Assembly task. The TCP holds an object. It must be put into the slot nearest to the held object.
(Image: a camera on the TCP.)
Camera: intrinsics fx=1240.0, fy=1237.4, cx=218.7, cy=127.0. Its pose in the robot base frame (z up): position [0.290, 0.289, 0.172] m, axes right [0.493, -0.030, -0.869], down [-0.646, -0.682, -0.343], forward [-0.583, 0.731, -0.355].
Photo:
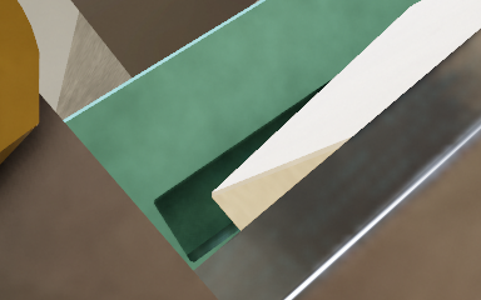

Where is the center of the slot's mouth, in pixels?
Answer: (274, 160)
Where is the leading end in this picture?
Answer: (338, 124)
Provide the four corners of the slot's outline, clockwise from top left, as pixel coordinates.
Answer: (152, 201), (348, 68), (383, 124), (192, 264)
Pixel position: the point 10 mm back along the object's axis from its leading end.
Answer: (362, 114)
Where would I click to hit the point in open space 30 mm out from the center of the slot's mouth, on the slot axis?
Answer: (350, 128)
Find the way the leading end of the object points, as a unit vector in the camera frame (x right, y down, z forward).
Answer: [-0.34, 0.18, 0.92]
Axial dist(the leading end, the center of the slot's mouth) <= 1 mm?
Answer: no
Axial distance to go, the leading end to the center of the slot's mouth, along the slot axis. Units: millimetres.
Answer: 33 mm
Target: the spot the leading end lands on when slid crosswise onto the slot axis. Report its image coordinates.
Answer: (358, 125)
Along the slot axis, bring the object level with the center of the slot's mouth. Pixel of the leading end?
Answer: (255, 160)
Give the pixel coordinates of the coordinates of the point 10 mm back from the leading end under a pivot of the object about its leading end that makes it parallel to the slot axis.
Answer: (368, 111)
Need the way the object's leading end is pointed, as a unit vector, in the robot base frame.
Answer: [-0.82, 0.56, -0.10]
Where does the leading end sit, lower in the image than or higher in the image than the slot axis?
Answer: higher
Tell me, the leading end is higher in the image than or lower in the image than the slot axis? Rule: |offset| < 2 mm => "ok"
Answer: ok
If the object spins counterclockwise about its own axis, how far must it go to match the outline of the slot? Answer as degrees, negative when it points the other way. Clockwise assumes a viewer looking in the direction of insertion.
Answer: -8
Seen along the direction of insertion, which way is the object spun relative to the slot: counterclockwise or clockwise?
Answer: It's spun counterclockwise.
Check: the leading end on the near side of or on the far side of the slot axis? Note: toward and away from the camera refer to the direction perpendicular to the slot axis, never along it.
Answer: near side
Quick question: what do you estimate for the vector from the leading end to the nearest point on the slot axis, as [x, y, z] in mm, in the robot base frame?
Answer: [0.7, 1.3, -4.2]
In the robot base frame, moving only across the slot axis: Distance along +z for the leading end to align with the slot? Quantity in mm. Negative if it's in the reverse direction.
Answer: -4
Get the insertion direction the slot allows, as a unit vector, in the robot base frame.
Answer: [-0.87, 0.49, 0.00]
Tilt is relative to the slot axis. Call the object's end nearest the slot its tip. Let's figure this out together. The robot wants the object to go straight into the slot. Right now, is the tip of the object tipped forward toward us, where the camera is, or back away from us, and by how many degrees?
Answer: Back away from us, 7 degrees.
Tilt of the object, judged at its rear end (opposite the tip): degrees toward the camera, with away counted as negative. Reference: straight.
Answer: 7°
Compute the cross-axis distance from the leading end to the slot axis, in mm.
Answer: 4 mm
